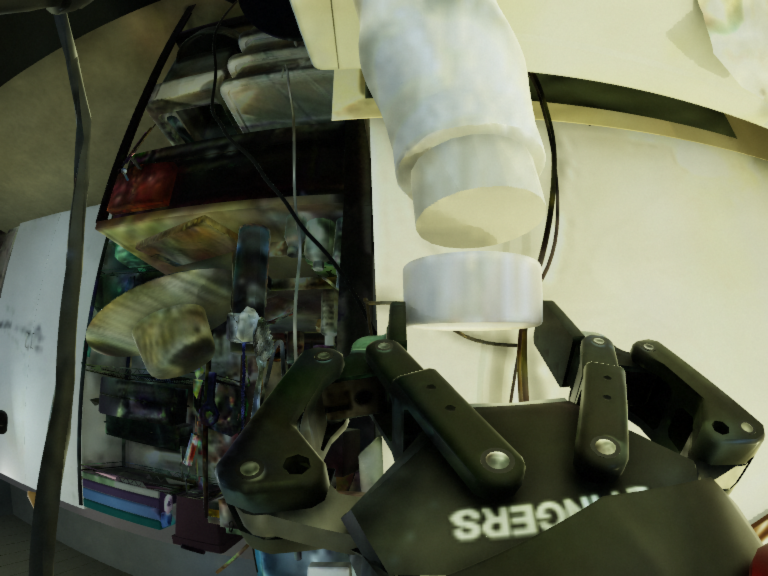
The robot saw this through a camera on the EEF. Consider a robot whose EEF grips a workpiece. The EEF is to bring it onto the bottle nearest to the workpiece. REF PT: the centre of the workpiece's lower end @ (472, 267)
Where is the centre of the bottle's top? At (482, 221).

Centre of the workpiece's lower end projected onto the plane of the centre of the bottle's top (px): (468, 240)
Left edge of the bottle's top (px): (417, 232)
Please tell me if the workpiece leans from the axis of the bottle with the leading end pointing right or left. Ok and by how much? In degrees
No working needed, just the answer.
6° right
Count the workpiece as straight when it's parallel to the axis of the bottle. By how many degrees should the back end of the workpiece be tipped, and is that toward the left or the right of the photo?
6°, toward the right.
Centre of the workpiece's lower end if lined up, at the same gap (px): (487, 251)
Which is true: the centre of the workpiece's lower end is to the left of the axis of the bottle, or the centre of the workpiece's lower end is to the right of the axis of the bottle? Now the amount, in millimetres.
7 mm left
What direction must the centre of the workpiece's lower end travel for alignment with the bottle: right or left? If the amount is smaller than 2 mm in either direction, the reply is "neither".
Right
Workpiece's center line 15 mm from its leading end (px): (472, 300)
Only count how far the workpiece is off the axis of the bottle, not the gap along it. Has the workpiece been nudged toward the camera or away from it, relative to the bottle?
Away from it
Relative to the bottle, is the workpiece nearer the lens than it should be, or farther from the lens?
Farther
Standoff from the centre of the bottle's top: 13 mm
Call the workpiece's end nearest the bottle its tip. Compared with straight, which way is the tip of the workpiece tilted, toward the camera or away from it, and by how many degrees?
Toward the camera, 7°
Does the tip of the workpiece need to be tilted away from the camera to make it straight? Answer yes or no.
yes
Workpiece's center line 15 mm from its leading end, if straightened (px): (476, 299)
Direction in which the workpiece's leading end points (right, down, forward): [0.01, -0.99, 0.16]
